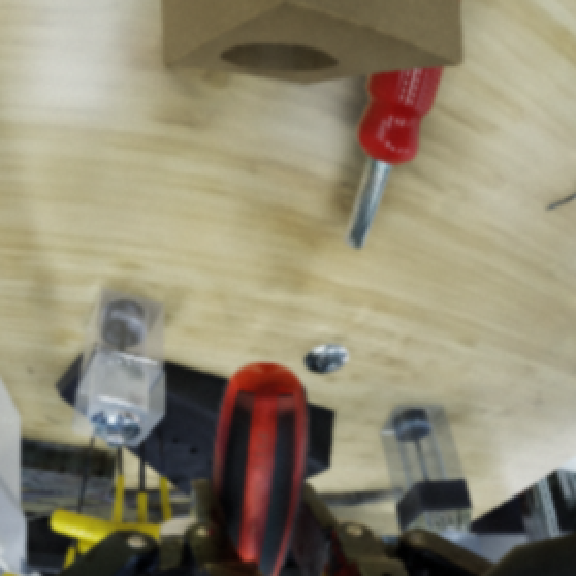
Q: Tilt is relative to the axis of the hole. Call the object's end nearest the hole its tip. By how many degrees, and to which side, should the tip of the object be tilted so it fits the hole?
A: 1.9° to the right
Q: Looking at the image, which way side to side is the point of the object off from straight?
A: Left
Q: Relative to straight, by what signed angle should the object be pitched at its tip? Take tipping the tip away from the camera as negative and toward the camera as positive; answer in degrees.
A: +6.9°
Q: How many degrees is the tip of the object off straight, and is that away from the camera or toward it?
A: 6.9°, away from the camera
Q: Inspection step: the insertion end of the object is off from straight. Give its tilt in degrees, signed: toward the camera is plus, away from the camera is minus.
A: -6.9°
